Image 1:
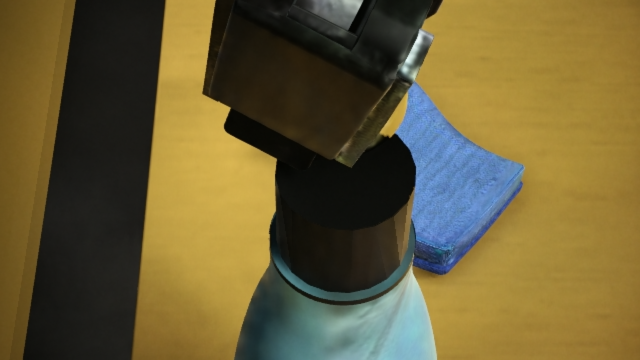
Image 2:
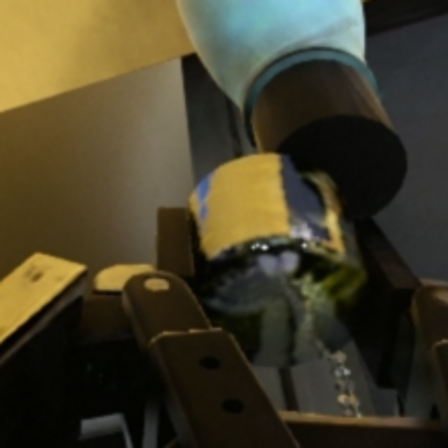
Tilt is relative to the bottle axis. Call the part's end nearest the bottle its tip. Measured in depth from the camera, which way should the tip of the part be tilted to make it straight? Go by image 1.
Away from the camera
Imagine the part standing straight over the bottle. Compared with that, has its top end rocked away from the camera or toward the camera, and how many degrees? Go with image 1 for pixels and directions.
Away from the camera, 4 degrees.
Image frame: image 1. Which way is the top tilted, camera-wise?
Away from the camera.
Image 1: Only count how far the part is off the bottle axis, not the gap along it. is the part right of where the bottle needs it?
no
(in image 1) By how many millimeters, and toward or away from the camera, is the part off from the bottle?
18.7 mm away from the camera.
